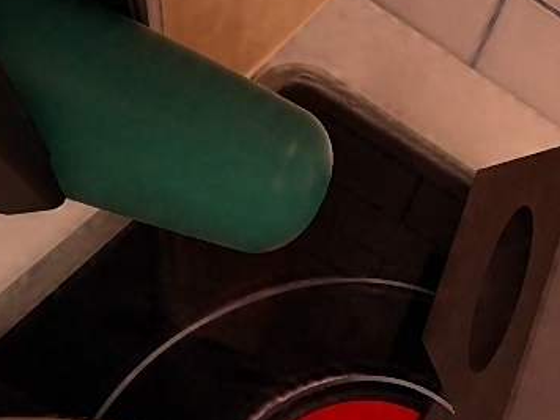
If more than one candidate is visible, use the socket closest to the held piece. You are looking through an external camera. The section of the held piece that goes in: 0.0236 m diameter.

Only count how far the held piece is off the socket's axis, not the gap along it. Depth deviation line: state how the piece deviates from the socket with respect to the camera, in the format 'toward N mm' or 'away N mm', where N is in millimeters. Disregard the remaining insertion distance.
away 8.4 mm
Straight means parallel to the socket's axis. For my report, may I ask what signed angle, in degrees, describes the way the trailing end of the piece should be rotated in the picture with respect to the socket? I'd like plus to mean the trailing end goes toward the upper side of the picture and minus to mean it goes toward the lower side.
-4°
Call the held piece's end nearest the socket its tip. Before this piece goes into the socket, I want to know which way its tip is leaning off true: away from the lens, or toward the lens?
Away from the lens
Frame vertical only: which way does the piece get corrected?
Toward the bottom
